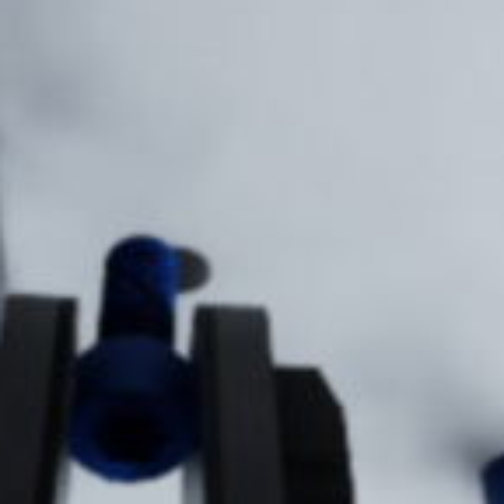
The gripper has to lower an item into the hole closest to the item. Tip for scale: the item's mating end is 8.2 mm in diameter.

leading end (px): [141, 263]
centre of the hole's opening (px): [175, 271]
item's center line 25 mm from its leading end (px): [130, 417]
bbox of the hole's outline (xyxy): [141, 247, 209, 294]
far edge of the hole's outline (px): [173, 293]
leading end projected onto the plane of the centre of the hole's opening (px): [148, 185]
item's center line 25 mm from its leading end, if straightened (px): [125, 447]
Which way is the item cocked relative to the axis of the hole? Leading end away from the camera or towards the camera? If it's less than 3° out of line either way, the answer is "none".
away
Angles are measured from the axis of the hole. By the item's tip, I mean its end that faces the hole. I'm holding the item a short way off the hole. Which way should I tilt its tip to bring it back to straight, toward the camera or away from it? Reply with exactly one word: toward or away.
toward
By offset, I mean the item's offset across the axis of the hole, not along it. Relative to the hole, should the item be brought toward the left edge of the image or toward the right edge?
It should be brought toward the right edge.
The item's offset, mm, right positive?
-4 mm
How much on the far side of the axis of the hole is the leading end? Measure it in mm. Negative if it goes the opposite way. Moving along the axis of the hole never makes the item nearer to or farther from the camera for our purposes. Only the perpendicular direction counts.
-15
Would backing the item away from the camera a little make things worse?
No
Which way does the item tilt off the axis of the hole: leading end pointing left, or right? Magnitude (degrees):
left, 1°
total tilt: 11°
